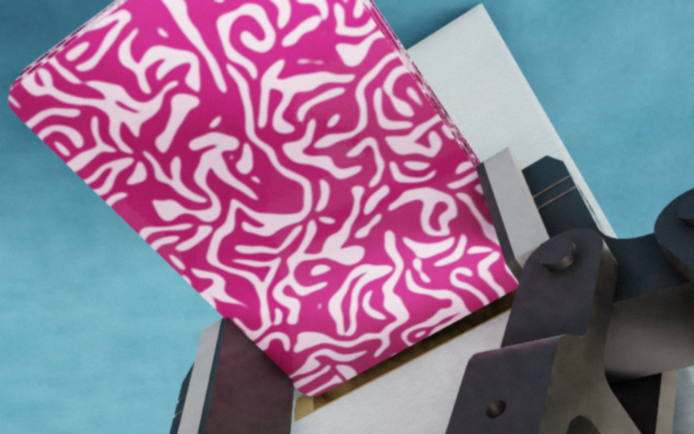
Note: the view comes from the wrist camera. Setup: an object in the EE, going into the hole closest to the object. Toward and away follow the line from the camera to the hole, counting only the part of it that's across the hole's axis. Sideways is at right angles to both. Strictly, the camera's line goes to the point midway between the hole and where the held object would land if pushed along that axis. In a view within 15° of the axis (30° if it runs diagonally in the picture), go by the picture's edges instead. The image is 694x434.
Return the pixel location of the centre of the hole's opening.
(429, 340)
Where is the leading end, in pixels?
(423, 333)
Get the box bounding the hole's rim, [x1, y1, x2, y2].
[313, 265, 556, 410]
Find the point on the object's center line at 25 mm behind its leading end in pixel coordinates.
(357, 253)
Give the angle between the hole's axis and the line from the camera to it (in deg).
48.8
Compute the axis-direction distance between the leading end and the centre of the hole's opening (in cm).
0.23
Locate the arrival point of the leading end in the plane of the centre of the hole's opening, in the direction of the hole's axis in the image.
(429, 339)
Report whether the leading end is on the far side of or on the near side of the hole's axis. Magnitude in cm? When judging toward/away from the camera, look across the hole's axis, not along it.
0.02 cm to the far side
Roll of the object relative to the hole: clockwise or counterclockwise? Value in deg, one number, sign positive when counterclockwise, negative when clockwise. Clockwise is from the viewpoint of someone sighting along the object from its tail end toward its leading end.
-0.5
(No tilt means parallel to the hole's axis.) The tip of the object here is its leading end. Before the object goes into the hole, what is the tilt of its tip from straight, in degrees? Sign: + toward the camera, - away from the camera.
+2.7°
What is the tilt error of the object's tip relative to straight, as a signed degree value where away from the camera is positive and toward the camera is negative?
-2.7°
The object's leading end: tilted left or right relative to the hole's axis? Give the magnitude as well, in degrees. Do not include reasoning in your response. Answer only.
0.2 deg right
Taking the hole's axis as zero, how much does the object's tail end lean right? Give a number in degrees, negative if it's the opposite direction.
-0.2
